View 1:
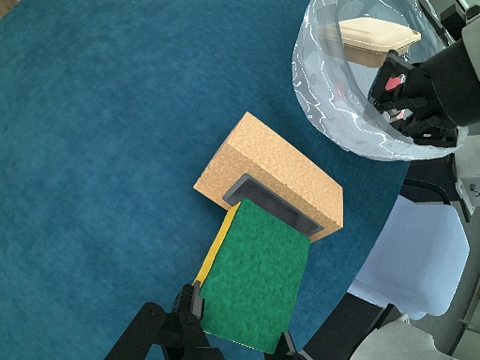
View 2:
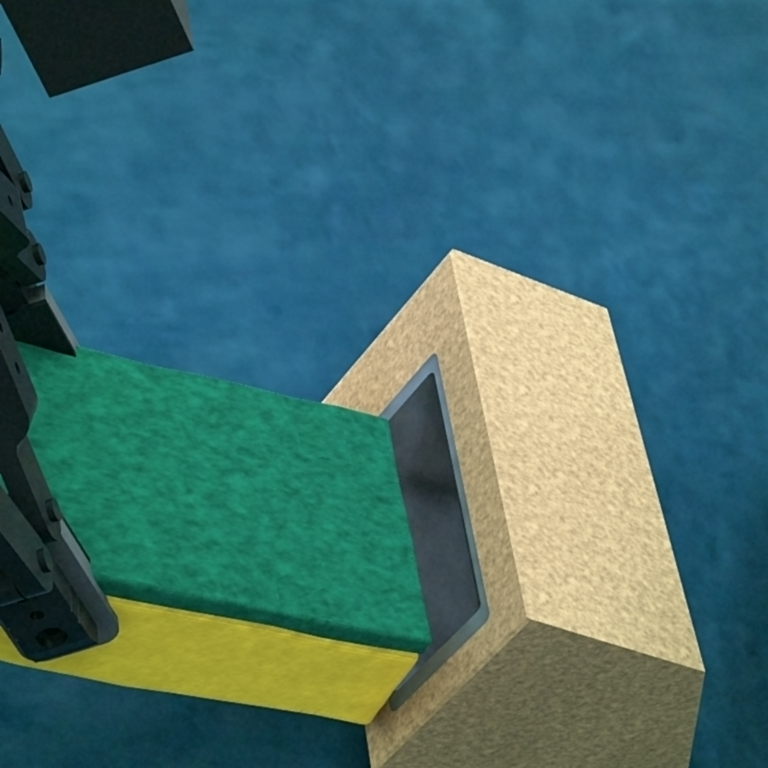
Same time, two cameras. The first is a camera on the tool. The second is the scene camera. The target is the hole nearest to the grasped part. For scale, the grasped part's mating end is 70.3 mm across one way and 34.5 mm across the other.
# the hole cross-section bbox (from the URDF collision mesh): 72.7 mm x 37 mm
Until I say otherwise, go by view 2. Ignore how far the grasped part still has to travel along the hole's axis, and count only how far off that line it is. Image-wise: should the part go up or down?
Up
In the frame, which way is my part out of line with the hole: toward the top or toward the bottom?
bottom
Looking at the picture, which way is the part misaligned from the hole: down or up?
Down
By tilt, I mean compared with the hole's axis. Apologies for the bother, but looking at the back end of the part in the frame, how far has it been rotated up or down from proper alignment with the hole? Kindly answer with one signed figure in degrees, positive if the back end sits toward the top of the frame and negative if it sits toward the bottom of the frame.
-5°
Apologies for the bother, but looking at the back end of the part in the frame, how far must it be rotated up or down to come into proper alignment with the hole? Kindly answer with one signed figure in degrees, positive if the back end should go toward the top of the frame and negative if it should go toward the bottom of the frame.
+5°
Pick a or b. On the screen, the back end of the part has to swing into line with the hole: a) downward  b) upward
b
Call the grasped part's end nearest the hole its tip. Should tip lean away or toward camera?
away
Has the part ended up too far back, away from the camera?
Yes
